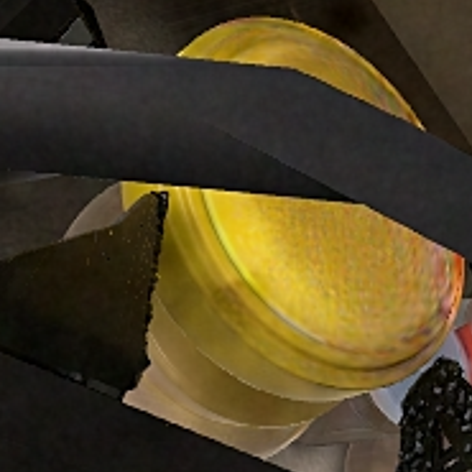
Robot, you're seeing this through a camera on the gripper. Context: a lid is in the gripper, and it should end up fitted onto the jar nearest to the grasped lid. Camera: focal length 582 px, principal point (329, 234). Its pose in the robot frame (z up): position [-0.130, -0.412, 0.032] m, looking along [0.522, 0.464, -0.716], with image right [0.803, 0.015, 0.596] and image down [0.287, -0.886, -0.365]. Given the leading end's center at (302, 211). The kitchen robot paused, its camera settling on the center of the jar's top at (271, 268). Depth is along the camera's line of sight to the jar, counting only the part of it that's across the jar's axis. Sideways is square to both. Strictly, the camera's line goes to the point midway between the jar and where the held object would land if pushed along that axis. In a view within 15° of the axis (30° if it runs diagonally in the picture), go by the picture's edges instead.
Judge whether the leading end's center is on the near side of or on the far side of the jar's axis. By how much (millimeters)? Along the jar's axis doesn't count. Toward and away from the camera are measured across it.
Near side, 3.9 mm
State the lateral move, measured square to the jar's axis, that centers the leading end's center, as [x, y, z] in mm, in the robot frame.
[10.2, -4.9, 0.0]
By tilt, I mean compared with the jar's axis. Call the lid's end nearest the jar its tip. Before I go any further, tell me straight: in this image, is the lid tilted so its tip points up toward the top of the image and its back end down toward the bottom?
Yes
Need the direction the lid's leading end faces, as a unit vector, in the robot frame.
[-0.05, 0.03, -1.00]
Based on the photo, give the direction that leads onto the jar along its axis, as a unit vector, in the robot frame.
[0.00, 0.00, -1.00]
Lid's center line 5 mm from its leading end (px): (312, 206)
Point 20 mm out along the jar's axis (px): (301, 250)
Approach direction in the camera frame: [-0.60, 0.36, 0.72]
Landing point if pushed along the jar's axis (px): (248, 249)
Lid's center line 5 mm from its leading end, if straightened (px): (311, 205)
